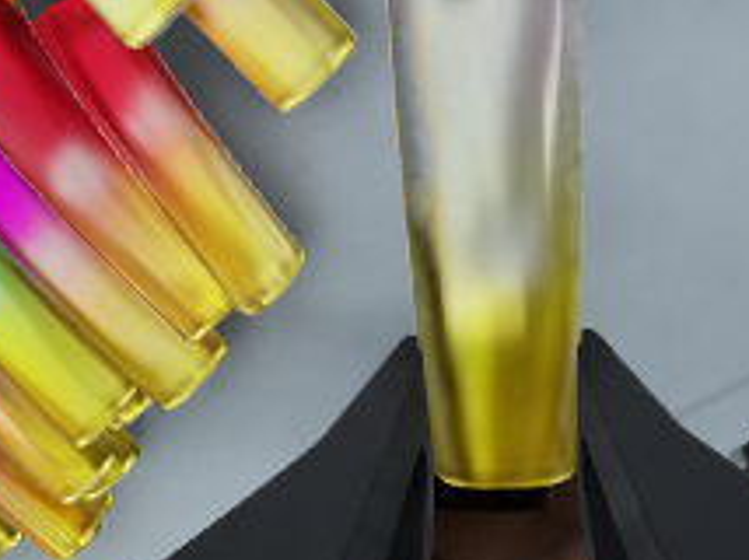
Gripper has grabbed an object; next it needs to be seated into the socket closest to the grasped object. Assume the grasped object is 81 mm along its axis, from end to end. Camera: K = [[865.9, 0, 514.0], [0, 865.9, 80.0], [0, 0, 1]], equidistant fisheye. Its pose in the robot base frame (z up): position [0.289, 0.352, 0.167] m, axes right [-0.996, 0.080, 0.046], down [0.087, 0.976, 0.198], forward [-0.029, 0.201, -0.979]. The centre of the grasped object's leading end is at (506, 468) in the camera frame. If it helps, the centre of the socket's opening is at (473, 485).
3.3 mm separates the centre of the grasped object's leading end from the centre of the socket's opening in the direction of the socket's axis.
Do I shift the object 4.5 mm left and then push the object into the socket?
Not yet. Swing the object's rear end 5 degrees right and 8 degrees away from the camera, pivoting on its leading end. Then make that move, and slide it straight in.
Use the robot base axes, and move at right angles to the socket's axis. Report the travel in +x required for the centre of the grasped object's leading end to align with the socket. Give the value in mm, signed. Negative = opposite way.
4.5
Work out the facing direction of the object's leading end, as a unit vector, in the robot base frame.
[0.04, 0.99, -0.13]
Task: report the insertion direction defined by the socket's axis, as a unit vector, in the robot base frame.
[0.14, 0.99, 0.00]
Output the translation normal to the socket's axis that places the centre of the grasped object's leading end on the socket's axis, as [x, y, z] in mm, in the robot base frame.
[4.5, -0.7, 0.2]
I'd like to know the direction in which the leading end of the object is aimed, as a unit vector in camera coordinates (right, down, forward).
[0.03, 0.95, 0.32]
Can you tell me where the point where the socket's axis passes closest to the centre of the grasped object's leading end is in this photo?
(474, 467)
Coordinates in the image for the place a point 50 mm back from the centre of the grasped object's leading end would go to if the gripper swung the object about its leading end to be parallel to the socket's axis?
(531, 133)
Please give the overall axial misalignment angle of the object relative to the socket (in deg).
9 degrees
